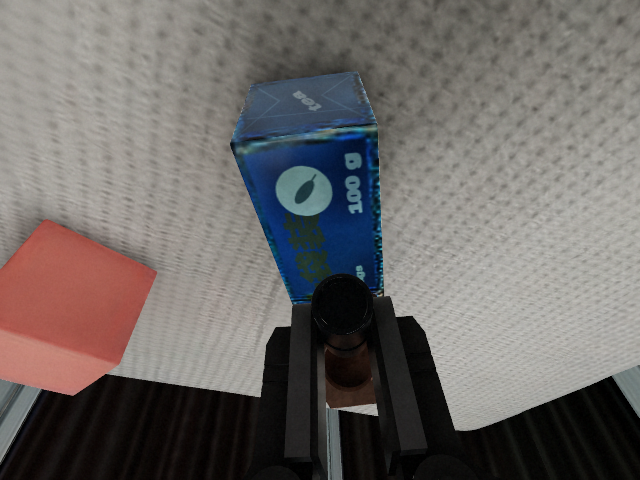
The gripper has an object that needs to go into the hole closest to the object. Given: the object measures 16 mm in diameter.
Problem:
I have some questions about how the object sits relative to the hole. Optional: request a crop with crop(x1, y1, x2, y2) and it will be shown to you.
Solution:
crop(260, 270, 440, 450)
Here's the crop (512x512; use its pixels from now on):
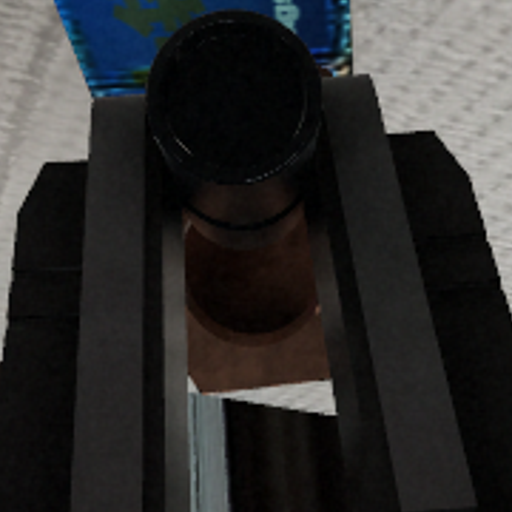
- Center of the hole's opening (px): (250, 265)
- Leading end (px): (243, 180)
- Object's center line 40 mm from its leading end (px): (235, 104)
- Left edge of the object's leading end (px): (176, 180)
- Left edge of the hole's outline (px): (175, 265)
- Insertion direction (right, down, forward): [0.10, 0.26, 0.96]
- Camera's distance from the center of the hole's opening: 13.3 cm
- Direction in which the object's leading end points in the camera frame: [0.09, 0.41, 0.91]
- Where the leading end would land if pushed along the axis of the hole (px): (245, 179)
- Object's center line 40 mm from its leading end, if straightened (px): (232, 182)
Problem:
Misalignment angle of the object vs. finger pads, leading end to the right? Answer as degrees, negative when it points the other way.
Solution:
0
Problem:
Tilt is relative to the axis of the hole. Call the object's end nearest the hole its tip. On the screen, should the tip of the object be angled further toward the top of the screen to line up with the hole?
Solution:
Yes
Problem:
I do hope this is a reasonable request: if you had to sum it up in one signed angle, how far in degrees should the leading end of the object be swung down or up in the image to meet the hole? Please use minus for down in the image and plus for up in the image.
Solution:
+9°
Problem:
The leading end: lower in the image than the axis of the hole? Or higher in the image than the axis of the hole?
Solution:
Higher
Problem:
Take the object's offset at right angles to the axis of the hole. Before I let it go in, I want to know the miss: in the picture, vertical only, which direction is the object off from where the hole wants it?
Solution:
Up
